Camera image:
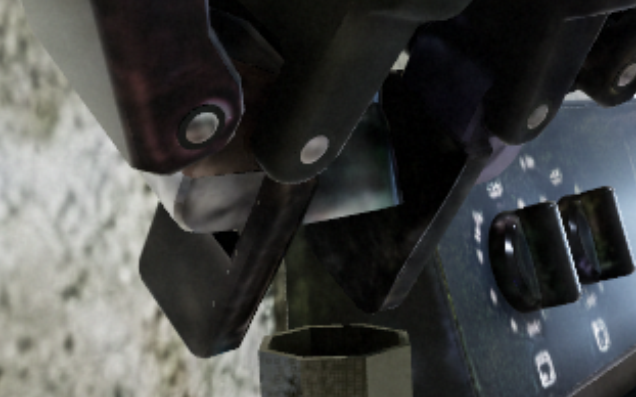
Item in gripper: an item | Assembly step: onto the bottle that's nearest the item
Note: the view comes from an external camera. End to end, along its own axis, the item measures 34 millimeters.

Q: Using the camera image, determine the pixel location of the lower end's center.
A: (306, 220)
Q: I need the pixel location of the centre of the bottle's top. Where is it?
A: (333, 340)
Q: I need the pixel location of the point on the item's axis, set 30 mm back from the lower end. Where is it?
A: (270, 31)
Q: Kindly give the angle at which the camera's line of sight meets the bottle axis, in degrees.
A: 77 degrees
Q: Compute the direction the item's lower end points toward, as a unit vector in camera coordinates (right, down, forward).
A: [0.19, 0.98, 0.05]
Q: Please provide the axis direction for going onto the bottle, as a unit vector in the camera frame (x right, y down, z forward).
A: [0.06, 0.99, 0.13]
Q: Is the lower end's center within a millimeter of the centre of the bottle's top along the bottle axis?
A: No
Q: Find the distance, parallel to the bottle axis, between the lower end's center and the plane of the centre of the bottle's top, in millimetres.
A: 19.9 mm
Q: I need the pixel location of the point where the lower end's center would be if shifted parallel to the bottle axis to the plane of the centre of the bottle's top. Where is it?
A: (312, 344)
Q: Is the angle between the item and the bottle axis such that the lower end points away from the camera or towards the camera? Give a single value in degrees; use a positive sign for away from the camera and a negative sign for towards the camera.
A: -4
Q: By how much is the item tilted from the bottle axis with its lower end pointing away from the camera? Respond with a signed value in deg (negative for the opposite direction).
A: -4
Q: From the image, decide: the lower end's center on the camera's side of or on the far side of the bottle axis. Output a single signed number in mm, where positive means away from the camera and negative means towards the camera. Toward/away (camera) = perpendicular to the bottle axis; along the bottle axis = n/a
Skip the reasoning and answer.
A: -2.0
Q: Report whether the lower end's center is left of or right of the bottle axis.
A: Left
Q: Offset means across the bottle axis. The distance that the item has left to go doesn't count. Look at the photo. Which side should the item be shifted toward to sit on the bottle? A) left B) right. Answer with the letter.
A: B
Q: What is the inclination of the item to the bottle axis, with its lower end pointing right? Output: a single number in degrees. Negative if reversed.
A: 8
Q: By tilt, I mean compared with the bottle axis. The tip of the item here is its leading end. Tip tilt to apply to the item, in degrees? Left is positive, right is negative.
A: +8°
